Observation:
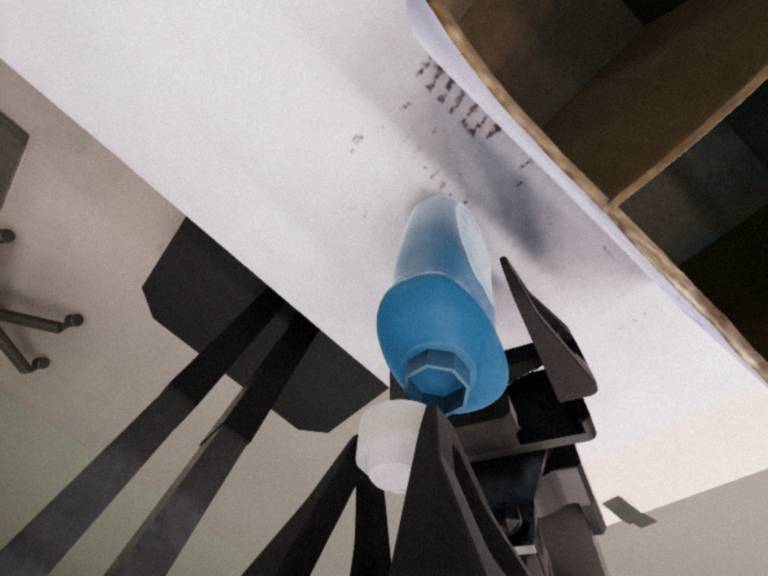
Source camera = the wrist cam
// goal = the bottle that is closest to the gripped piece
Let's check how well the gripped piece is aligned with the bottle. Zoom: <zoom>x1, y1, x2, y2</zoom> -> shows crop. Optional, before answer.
<zoom>310, 350, 510, 550</zoom>
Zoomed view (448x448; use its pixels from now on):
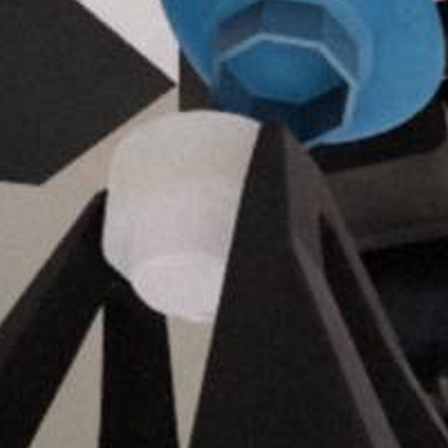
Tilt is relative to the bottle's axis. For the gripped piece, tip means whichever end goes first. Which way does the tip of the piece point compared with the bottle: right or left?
Left
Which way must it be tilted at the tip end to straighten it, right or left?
right
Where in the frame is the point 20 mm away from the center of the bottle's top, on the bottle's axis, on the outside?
(273,184)
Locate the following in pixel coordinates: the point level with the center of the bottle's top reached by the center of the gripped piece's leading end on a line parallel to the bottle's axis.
(209,135)
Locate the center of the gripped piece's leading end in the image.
(202,171)
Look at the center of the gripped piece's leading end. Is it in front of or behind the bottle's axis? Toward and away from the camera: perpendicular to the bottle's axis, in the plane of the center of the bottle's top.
behind
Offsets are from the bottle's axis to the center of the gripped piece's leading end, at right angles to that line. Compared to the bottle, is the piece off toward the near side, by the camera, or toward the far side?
Toward the far side, 12 mm.
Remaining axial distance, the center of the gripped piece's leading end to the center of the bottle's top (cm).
0.9 cm
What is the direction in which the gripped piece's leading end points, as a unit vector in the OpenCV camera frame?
[0.01, -0.56, 0.83]
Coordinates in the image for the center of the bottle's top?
(281,94)
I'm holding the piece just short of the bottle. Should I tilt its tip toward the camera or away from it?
Away from the camera.
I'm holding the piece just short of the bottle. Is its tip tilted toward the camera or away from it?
Toward the camera.
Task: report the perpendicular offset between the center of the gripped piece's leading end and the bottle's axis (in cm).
1.7
